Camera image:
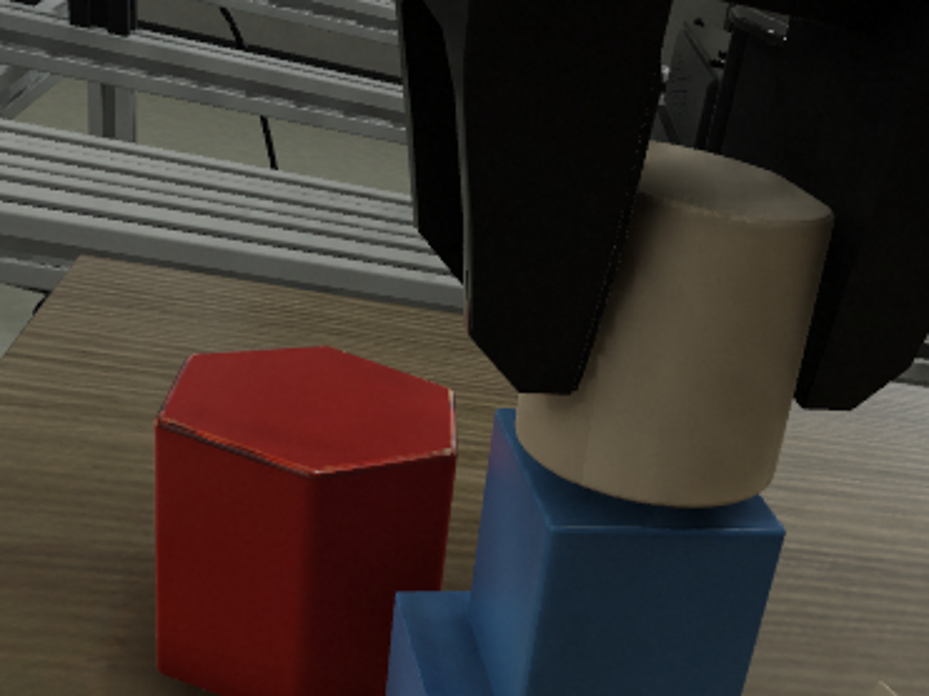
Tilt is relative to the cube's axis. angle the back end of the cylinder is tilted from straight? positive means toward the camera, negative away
-1.6°

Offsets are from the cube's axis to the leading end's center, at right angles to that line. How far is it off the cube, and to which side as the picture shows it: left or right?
1 mm to the right

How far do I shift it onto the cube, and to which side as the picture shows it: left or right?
1 mm to the left

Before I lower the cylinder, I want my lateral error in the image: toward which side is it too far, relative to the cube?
The right.

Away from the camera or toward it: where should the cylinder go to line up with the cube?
Away from it

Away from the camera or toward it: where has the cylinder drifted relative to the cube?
Toward it

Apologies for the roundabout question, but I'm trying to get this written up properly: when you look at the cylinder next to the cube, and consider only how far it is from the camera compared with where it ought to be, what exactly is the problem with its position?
It's too close to the camera
